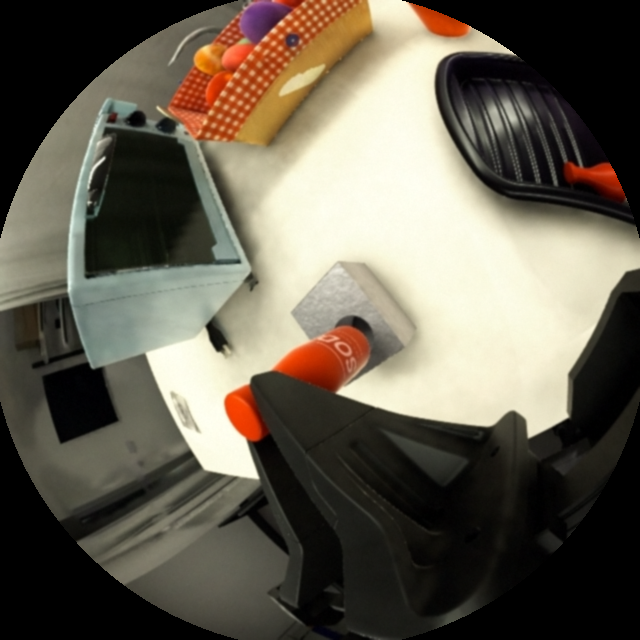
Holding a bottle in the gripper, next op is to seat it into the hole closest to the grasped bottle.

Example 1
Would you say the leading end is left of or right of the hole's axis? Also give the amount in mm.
6.4 mm right
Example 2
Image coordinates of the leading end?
(349, 348)
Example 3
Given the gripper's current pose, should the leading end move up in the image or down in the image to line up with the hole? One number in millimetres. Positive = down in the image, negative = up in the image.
-0.4
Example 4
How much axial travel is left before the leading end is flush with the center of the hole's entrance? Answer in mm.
20.3 mm
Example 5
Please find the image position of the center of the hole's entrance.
(353, 337)
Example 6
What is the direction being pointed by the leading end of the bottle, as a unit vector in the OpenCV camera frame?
[0.53, -0.20, 0.82]
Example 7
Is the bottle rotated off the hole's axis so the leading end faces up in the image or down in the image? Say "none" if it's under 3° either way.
none
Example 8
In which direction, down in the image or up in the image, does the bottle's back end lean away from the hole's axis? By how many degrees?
0°
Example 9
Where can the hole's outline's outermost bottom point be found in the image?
(352, 357)
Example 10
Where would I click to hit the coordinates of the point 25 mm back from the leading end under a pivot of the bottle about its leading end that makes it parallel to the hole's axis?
(328, 363)
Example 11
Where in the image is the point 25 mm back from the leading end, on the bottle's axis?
(327, 363)
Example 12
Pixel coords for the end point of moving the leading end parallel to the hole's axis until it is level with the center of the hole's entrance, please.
(361, 339)
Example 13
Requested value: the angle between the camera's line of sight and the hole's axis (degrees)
29
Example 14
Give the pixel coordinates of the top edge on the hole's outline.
(353, 315)
